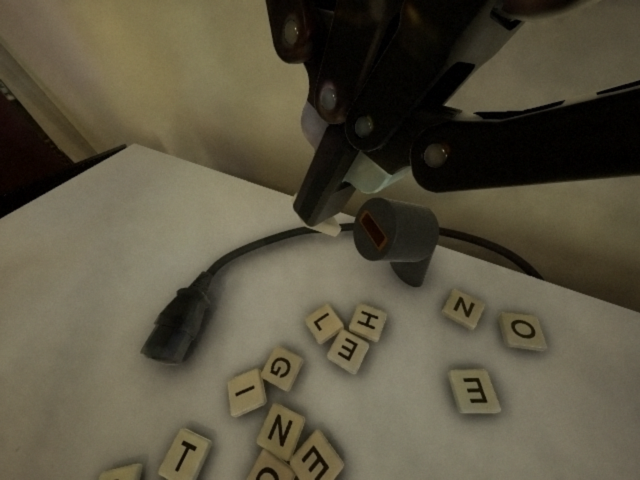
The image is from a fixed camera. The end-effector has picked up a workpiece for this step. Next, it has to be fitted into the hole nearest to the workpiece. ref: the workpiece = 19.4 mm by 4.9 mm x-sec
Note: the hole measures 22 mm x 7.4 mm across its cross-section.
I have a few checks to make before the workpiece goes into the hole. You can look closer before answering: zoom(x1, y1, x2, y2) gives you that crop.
zoom(280, 150, 440, 310)
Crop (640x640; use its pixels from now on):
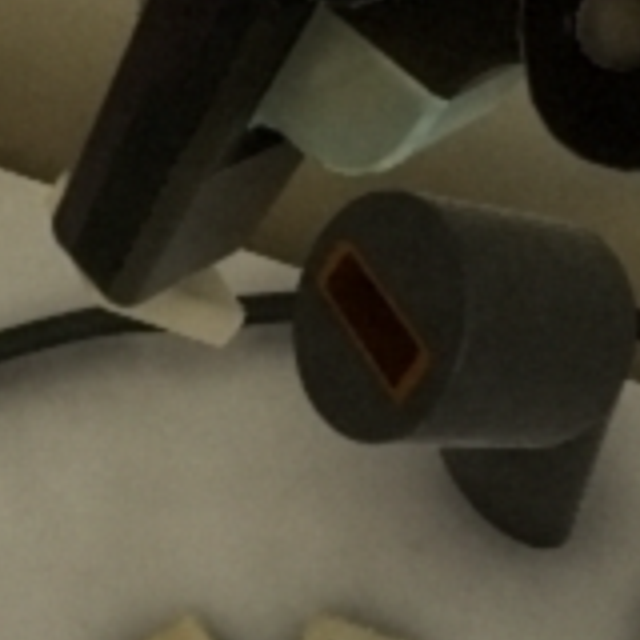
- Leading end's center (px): (207, 281)
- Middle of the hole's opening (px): (370, 316)
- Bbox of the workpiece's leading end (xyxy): [166, 217, 253, 350]
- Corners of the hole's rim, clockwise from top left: (348, 247), (422, 350), (393, 390), (323, 286)
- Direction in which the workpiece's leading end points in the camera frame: [0.74, 0.23, 0.63]
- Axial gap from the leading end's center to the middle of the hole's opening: 33.3 mm
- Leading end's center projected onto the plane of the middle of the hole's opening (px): (415, 304)
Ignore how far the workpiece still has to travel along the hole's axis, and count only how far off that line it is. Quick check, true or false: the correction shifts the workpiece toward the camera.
False
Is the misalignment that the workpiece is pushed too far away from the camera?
No
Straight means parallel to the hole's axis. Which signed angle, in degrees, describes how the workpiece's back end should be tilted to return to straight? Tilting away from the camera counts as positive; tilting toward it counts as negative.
+9°
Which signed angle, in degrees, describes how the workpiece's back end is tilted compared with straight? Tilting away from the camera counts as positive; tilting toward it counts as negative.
-9°
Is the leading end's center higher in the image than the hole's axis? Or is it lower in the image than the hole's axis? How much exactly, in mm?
2.3 mm higher
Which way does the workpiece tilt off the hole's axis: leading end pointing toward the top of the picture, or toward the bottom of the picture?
Down
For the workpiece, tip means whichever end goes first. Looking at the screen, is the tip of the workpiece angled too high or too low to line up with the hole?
Too low
